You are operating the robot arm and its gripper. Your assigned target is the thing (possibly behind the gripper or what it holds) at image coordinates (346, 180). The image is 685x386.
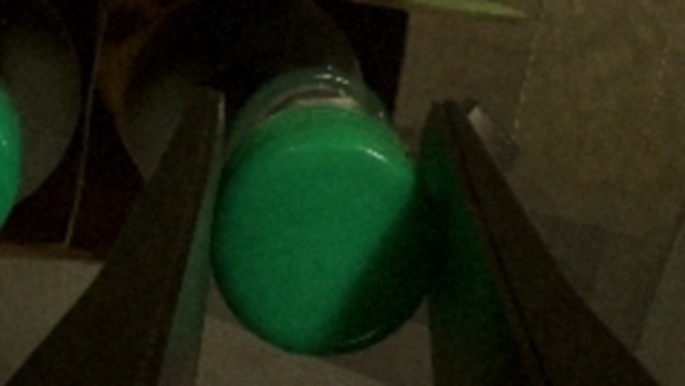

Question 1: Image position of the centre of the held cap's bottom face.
[319, 208]
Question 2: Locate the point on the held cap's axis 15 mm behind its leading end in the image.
[324, 243]
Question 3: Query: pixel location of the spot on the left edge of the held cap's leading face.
[214, 209]
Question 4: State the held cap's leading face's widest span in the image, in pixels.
211 px
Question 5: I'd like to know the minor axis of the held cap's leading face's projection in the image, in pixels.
207 px
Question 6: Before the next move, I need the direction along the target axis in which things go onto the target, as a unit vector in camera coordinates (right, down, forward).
[-0.27, -0.04, 0.96]
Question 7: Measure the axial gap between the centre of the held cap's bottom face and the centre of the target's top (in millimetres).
15.8 mm
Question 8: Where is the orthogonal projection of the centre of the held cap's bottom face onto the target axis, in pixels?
[384, 208]
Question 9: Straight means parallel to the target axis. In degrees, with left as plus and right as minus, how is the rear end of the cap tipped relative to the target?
+14°
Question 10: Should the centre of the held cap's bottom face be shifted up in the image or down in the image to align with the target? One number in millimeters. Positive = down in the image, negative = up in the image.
0.6
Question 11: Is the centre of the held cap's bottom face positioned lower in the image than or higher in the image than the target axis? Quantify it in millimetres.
higher, 0.6 mm
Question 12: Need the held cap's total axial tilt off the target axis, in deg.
14 degrees
